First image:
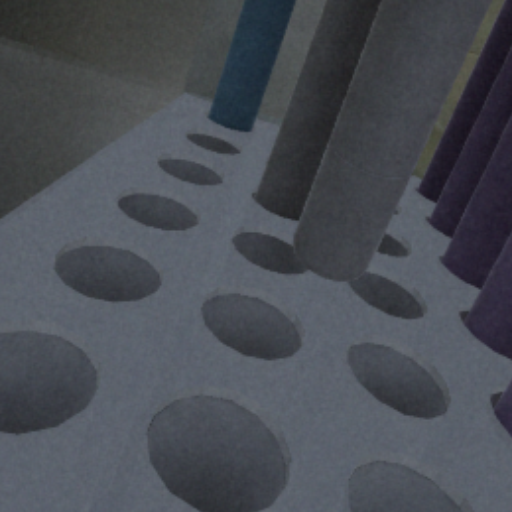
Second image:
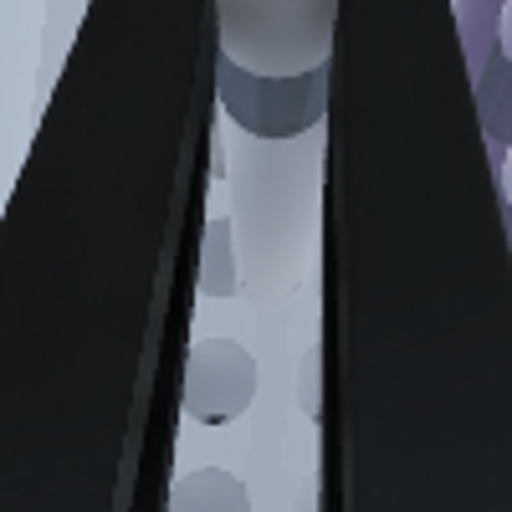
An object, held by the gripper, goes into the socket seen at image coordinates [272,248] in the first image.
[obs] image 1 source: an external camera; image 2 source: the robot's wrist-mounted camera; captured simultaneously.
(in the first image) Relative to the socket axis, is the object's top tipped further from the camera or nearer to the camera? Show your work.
If it were straight, the object would be seen about 63° from end-on
It's seen about 56° from end-on
Its top leans 63 - 56 = 7° nearer to the camera, so its lower end points further from the camera
Answer: nearer

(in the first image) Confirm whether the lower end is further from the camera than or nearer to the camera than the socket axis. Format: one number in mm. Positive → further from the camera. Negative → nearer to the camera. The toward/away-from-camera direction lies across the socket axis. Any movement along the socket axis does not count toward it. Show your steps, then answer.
The first image: lower end at (327, 259), socket at (272, 248)
The second image: lower end at (271, 273), socket at (223, 255)
Let g be the gap along the axis, d the offset away from the first image's camera, and s the offset to the right in the first image
s ≈ 6.0 mm
In the first image it looks 1.0 mm out along the axis: 0.88 g + 0.47 d - 0.03 s = 1.0
In the second image it looks -2.0 mm out along the axis: 0.27 g + 0.96 d - 0.12 s = -2.0
Solving: g = 2.4 mm, d = -2.0 mm
Answer: -2.0
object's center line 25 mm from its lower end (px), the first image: (418, 40)
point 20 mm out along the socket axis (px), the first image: (334, 84)
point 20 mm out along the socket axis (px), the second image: (225, 203)
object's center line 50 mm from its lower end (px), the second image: (274, 197)
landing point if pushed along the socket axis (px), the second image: (271, 279)
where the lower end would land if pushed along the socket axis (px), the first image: (319, 277)

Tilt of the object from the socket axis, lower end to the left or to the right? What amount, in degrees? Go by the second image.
right, 1°

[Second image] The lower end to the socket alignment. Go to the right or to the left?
left

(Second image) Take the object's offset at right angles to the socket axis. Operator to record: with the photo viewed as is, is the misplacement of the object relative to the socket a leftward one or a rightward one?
Rightward
